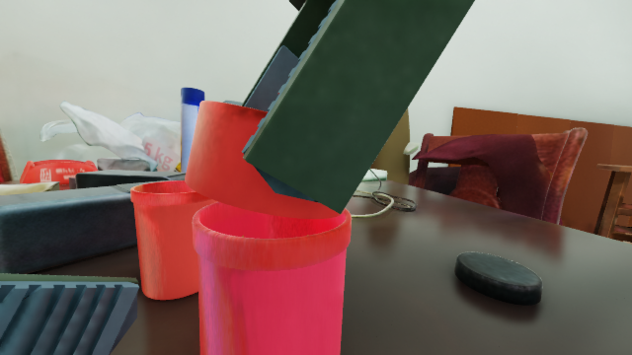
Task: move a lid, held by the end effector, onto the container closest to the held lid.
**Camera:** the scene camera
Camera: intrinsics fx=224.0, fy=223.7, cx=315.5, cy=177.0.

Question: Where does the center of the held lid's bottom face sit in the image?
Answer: (270, 190)
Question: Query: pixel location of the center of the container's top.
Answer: (276, 210)
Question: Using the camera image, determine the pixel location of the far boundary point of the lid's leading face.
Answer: (272, 178)
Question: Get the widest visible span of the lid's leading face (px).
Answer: 162 px
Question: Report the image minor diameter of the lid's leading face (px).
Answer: 36 px
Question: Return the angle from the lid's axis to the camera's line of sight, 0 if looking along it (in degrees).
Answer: 78°
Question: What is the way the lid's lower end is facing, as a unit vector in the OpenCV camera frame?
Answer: [-0.24, 0.96, 0.12]
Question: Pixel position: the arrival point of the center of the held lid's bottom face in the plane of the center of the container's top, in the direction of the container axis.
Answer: (270, 205)
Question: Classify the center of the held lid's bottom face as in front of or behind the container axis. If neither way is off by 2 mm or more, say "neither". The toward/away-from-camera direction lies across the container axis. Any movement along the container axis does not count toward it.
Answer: behind
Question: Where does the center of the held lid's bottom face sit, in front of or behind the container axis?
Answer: behind
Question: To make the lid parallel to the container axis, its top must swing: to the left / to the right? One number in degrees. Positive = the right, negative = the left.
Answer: -11
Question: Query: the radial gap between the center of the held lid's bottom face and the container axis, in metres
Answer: 0.006 m
